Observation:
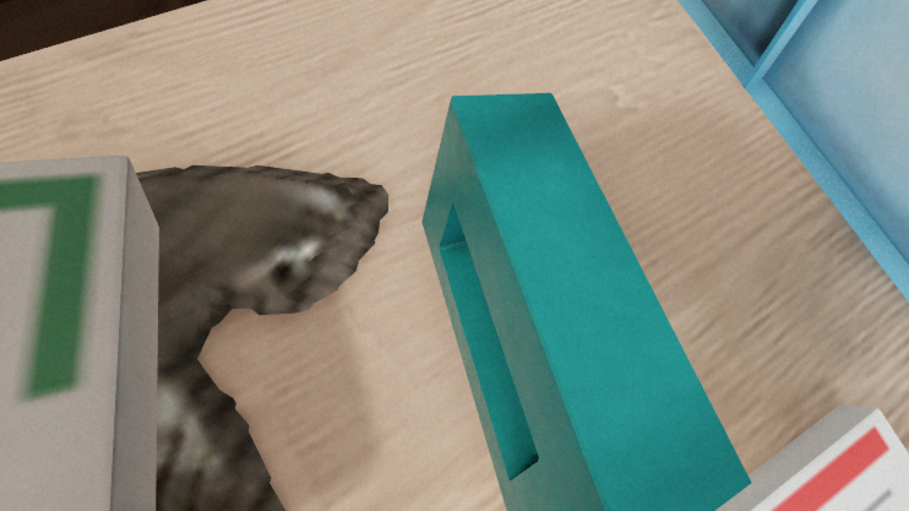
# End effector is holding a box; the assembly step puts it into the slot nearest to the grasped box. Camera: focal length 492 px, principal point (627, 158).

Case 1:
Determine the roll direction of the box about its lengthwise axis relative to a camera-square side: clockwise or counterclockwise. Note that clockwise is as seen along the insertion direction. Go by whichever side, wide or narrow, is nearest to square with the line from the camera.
counterclockwise
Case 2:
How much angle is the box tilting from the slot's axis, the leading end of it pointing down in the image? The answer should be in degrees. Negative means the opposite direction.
0
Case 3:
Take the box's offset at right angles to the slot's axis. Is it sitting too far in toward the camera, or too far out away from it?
Too far in toward the camera
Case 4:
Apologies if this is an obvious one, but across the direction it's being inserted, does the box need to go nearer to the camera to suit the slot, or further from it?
further
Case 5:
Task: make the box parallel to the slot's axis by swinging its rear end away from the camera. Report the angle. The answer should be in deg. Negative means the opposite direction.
0
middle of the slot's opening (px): (479, 334)
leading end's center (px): (141, 352)
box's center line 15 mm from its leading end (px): (4, 385)
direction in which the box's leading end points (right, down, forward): [0.80, -0.10, 0.59]
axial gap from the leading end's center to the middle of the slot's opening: 60.4 mm
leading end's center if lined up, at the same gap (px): (171, 433)
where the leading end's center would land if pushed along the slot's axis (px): (489, 267)
